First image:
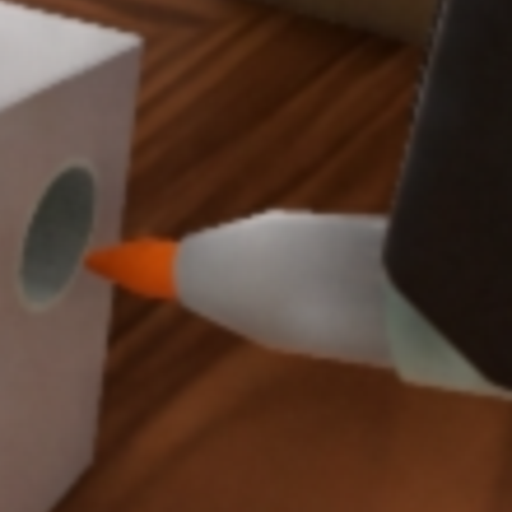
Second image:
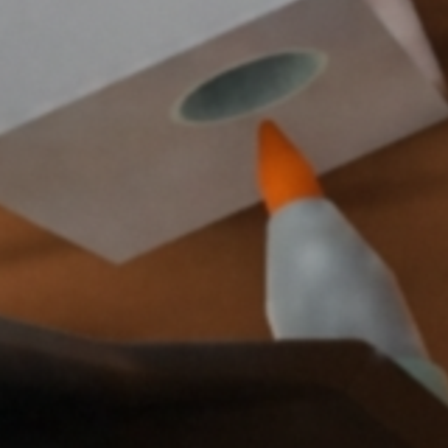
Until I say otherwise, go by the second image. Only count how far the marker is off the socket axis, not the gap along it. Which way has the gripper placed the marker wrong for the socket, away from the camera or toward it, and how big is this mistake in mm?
Away from the camera, 1.5 mm.
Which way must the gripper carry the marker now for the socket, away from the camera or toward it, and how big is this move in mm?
Toward the camera, 1.5 mm.
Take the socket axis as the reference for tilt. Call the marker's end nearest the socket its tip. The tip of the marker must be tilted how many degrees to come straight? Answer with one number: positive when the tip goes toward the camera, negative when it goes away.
+14°
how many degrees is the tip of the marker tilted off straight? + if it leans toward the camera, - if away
-14°
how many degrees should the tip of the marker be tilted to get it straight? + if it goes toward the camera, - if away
+14°
